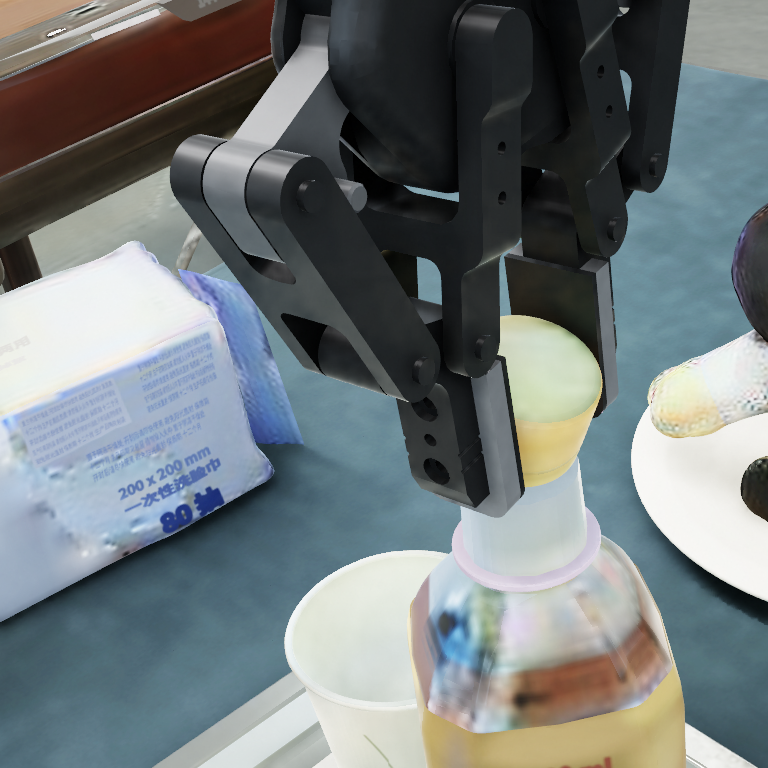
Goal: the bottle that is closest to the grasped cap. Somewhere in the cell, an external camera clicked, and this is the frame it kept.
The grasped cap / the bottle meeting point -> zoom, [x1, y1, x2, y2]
[320, 270, 590, 540]
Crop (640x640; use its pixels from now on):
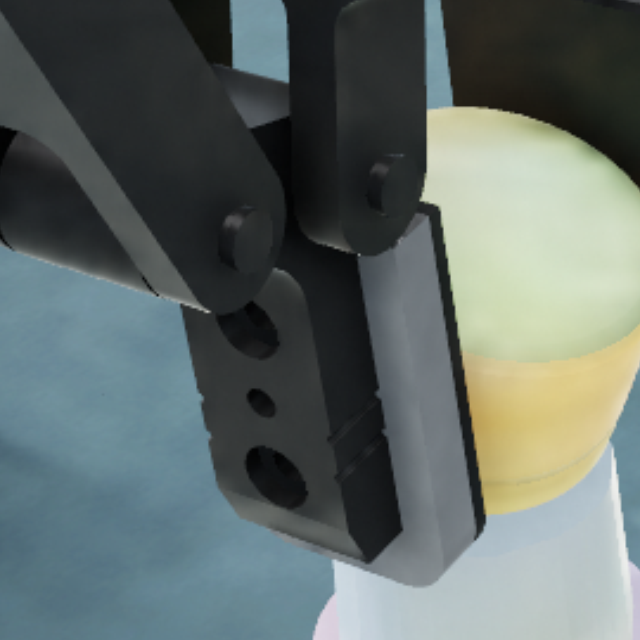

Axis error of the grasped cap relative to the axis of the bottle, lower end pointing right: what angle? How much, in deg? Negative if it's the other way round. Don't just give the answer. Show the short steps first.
Lower end at (444, 380)
20 mm back along its center line: (493, 234)
If it were straight, that would be at (420, 197)
The difference has a component of 67.7 px right
At about 11.33 px/mm, that's 67.7 / 11.33 = 6.0 mm
Its top leans asin(6.0 / 20) = 17° that way, so its lower end points left
So: -17

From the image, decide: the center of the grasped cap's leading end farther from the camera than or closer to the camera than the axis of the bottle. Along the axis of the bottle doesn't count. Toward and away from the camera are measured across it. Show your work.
Lower end at (444, 380), bottle at (470, 470)
Gap along the axis ≈ 9.4 mm
Pushed straight on, it lands at (454, 461)
Its miss has a component of 10.5 px farther from the camera
Scale that way ≈ 6.32 px/mm
Offset = 10.5 / 6.32 = 1.7 mm
So: Farther

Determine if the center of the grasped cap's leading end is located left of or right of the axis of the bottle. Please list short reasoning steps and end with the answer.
Lower end at (444, 380), bottle at (470, 470)
Gap along the axis ≈ 9.4 mm
Pushed straight on, it lands at (454, 461)
Its miss has a component of 14.5 px left
Scale that way ≈ 10.72 px/mm
Offset = 14.5 / 10.72 = 1.4 mm
So: Left

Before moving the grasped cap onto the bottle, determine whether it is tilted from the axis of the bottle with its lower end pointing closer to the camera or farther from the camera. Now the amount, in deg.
Farther, 16 degrees

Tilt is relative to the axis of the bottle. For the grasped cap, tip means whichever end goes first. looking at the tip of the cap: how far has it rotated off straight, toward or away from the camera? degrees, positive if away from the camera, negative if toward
+16°

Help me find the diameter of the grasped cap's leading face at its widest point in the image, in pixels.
348 px

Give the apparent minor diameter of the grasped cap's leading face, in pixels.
254 px

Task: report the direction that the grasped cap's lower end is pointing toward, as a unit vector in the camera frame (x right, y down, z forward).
[-0.15, 0.67, 0.73]

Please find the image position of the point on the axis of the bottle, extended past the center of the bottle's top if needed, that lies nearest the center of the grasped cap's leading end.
(460, 388)

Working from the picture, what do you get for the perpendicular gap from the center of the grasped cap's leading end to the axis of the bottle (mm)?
2.1 mm
